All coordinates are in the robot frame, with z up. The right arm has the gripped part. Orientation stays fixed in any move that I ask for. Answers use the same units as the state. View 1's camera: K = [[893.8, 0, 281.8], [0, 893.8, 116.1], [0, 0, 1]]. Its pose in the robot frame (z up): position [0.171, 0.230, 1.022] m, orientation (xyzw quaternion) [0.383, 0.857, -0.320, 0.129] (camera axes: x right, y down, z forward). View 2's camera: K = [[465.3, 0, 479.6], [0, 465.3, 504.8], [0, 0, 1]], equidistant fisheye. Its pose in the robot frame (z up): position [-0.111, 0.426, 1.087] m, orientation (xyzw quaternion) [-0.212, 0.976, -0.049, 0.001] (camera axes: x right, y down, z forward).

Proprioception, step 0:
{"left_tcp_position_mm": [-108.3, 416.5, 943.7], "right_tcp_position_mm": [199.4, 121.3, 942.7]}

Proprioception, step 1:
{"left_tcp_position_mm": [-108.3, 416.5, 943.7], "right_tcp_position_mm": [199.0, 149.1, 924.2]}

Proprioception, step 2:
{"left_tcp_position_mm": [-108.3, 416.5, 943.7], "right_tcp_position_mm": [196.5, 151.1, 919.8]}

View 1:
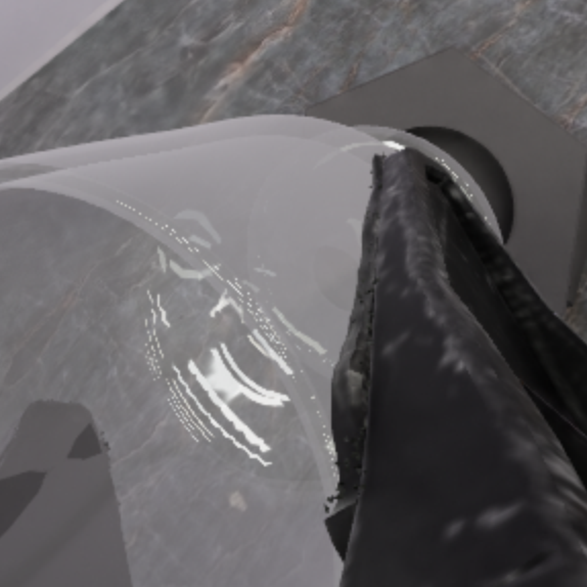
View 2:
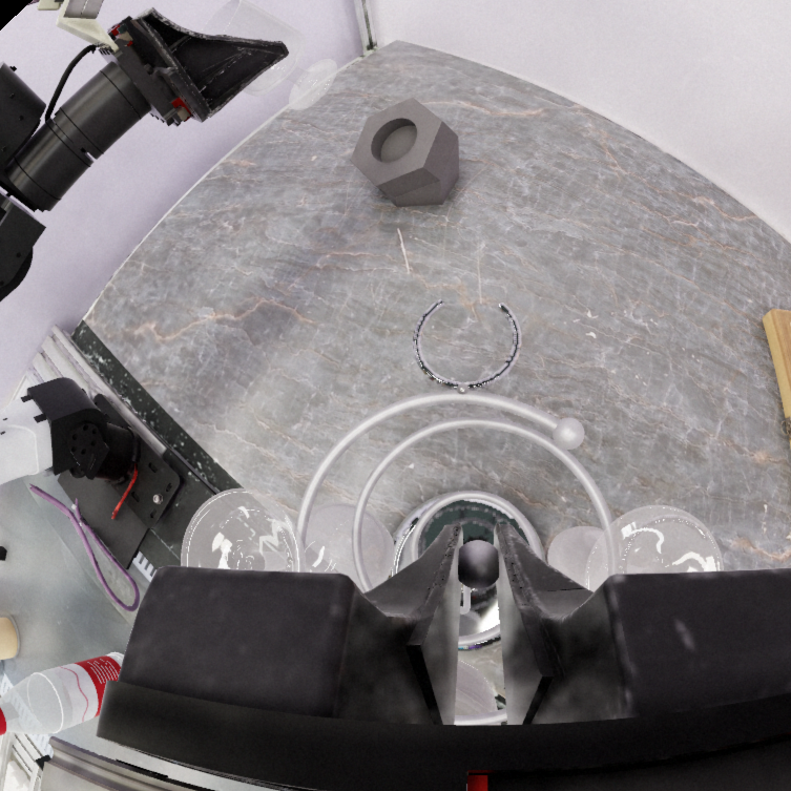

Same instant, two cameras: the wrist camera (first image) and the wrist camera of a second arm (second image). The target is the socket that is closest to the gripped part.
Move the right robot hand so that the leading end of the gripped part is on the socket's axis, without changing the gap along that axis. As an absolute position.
[202.9, 149.2, 919.2]
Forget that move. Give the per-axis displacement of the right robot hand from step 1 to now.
[-2.5, 2.0, -4.4]
